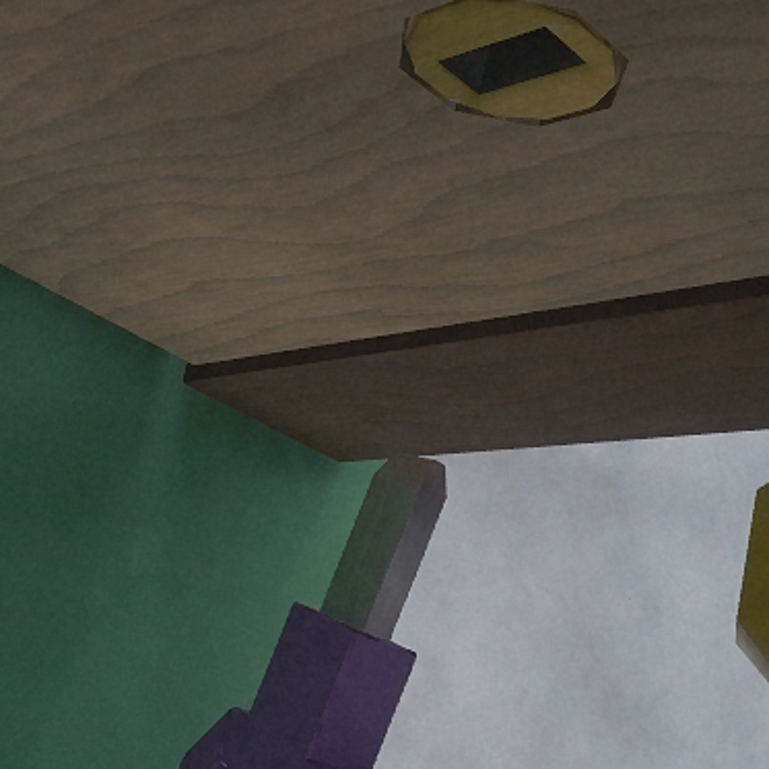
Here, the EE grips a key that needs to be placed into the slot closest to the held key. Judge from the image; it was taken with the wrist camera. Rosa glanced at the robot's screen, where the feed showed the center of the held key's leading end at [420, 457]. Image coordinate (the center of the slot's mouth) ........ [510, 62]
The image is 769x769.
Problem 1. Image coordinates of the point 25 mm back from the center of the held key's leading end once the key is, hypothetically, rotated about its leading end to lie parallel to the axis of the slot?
[355, 748]
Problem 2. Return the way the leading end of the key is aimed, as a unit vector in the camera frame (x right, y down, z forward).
[0.37, -0.93, 0.01]
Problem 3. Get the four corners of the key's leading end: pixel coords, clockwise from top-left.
[387, 448], [431, 456], [454, 467], [410, 458]
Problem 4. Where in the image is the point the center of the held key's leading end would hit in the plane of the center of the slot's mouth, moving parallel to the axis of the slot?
[502, 90]
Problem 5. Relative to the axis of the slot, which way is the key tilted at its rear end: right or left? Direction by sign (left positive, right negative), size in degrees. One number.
+9
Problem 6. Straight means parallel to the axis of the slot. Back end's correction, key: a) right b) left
a
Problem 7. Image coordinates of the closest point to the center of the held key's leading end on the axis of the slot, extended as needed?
[425, 442]
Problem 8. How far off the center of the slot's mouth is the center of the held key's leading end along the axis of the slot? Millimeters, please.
34.9 mm
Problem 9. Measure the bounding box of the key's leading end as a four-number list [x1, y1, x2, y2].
[387, 448, 454, 467]
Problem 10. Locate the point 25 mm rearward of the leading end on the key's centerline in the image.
[310, 734]
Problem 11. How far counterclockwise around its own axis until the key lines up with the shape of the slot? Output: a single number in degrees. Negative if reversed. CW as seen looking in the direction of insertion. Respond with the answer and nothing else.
-19
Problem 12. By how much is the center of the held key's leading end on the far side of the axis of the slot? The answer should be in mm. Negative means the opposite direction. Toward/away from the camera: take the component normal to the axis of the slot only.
+4.8
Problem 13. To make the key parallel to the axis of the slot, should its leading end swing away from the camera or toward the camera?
away
